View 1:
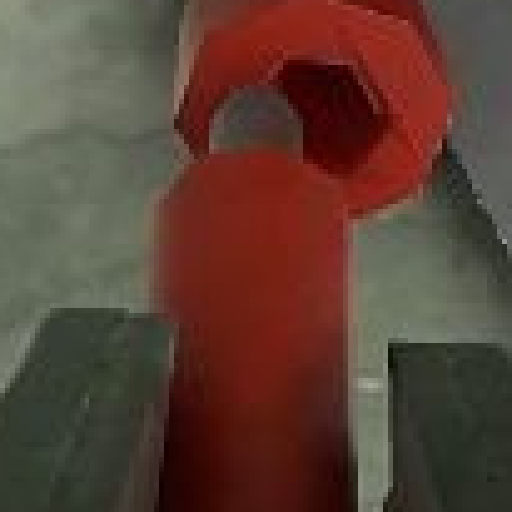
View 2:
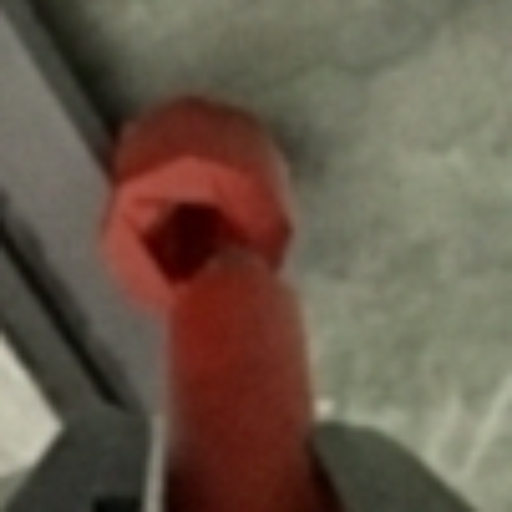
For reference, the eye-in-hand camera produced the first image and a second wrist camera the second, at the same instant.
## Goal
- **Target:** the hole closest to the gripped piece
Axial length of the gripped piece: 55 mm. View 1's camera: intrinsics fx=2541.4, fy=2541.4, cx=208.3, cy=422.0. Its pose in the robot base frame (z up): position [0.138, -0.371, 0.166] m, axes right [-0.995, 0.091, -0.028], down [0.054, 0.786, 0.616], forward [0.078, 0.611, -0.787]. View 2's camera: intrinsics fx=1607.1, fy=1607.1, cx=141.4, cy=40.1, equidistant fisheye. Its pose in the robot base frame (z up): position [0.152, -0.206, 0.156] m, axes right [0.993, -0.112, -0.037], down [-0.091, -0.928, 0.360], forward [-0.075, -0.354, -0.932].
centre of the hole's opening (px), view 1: (313, 118)

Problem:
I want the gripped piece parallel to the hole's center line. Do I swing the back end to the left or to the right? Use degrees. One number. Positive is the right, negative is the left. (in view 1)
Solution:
0

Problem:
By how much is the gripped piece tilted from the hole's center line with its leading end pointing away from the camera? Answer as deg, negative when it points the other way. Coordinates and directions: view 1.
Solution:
-4

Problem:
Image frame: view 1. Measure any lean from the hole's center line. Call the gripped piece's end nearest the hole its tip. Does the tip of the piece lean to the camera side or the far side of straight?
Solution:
It leans to the camera side, by 4°.
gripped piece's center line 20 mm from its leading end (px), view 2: (239, 359)
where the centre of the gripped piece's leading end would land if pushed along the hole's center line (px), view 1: (257, 95)
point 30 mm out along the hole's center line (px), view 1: (316, 383)
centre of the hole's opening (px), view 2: (196, 241)
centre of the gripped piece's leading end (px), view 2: (235, 262)

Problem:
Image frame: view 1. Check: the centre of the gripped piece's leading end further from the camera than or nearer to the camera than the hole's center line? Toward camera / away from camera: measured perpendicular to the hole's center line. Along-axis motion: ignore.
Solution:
nearer

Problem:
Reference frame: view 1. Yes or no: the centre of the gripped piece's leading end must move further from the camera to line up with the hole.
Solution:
yes

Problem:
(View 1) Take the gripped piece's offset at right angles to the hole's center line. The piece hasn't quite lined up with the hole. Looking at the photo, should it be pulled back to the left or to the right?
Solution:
It should be pulled back to the right.

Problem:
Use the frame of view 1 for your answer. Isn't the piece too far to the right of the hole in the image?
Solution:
No
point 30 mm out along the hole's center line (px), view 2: (194, 414)
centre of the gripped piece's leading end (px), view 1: (257, 104)
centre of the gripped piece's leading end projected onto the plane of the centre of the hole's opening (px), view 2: (235, 256)
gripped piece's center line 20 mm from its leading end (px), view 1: (252, 291)

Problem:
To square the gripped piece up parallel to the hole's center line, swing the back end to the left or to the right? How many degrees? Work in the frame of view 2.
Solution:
0°

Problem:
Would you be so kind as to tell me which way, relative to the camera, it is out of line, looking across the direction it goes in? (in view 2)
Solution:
Away from the camera

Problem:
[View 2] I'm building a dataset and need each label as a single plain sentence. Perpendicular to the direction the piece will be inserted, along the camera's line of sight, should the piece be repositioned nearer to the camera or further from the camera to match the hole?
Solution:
It should be repositioned nearer to the camera.
